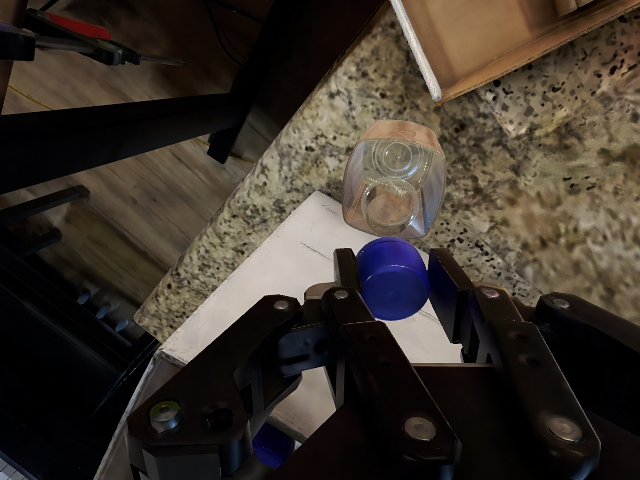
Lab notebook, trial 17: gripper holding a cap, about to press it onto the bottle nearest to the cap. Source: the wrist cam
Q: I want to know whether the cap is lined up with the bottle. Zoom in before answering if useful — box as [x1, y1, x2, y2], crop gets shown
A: [310, 160, 490, 340]
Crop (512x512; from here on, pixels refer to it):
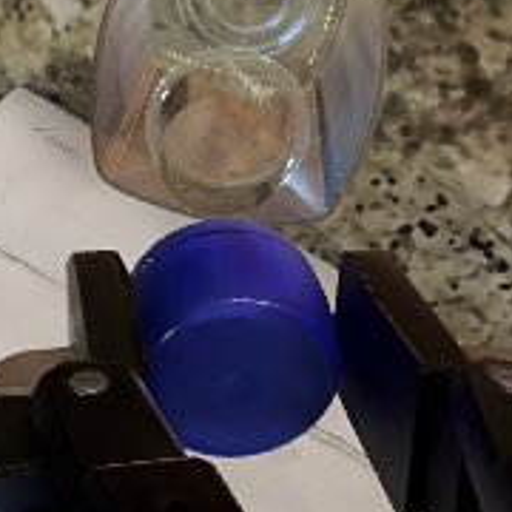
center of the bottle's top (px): [221, 157]
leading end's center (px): [217, 297]
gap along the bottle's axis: 37 mm
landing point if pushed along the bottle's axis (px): [228, 213]
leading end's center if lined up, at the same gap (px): [210, 233]
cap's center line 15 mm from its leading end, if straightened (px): [212, 341]
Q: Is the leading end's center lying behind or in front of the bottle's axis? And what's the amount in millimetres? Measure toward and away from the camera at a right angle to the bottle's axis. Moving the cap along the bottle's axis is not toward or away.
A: 11 mm behind
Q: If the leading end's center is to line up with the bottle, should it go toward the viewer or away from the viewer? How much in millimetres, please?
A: 11 mm toward
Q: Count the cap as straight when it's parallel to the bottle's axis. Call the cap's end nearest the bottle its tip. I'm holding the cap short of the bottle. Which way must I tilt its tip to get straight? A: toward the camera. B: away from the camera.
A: B
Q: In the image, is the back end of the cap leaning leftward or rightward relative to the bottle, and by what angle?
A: Rightward, 12°
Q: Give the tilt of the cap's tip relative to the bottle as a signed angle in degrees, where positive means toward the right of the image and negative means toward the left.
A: -12°
